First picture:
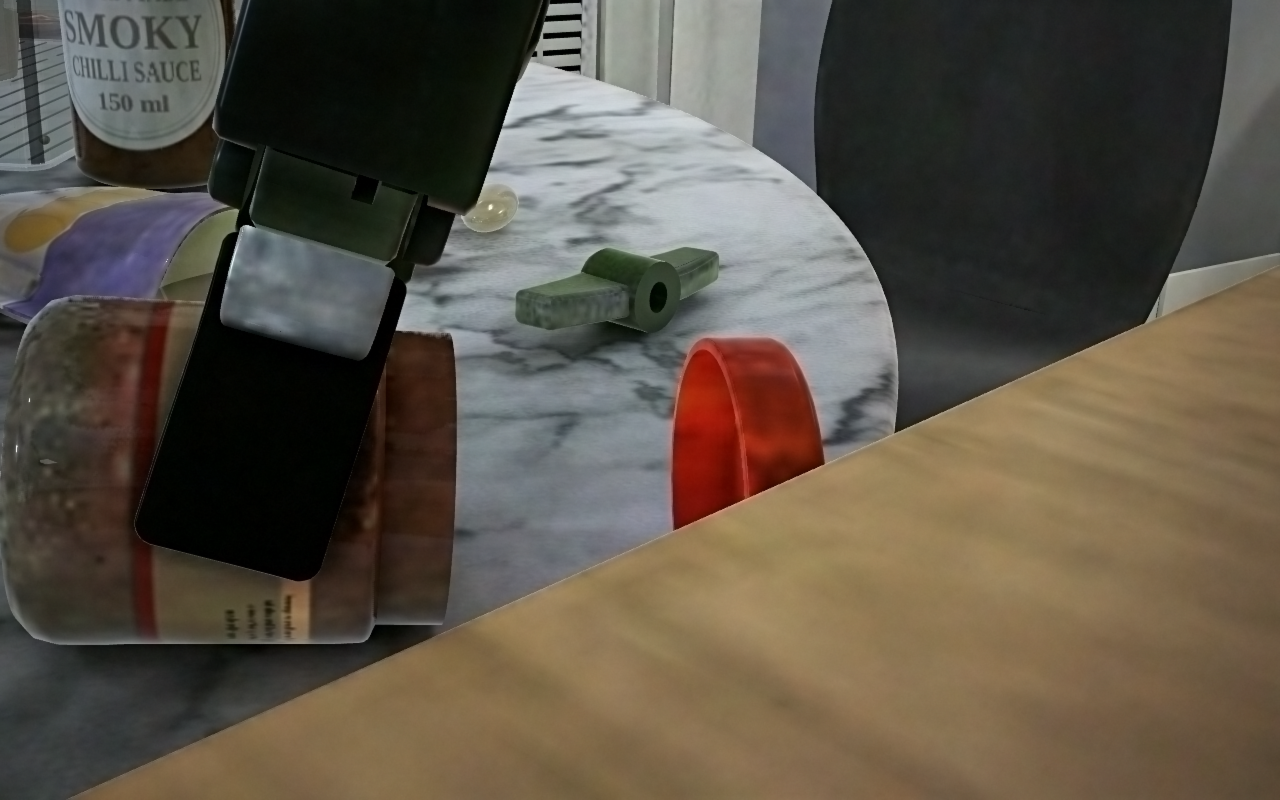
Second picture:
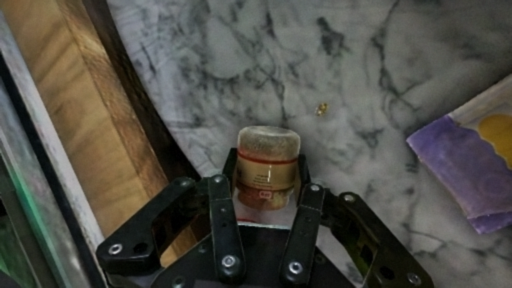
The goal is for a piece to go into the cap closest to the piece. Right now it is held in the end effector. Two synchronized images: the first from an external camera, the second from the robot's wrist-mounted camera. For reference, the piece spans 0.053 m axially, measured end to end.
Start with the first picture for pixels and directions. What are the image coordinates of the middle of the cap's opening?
(705,502)
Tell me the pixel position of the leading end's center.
(444,478)
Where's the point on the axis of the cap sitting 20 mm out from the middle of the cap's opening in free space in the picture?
(553,508)
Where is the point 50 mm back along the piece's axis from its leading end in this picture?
(53,469)
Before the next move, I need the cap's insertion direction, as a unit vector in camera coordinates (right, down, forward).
[0.98, -0.02, 0.19]
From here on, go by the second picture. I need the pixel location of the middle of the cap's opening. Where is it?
(241,231)
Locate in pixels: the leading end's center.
(263,197)
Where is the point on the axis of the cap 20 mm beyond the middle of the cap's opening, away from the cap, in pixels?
(243,209)
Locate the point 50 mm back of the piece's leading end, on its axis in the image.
(269,134)
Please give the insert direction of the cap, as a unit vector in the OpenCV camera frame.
[-0.10, 0.98, 0.19]
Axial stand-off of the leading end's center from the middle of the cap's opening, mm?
32.9 mm
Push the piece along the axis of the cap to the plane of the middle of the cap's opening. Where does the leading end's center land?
(258,235)
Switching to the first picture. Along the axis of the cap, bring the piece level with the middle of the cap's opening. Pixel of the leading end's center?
(681,470)
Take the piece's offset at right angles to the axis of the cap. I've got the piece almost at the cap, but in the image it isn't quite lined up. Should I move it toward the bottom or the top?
bottom
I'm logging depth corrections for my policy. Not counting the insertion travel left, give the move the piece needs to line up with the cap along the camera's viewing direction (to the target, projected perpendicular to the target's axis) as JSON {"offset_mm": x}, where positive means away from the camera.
{"offset_mm": -13.7}
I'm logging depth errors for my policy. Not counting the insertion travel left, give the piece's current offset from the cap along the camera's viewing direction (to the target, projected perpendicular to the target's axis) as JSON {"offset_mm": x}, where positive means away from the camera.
{"offset_mm": 13.7}
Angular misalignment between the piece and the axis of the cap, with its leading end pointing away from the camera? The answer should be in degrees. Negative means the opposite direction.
1
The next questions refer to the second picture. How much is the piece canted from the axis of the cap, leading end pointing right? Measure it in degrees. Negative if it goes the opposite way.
1
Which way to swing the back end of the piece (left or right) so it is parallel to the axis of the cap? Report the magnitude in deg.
right, 1°
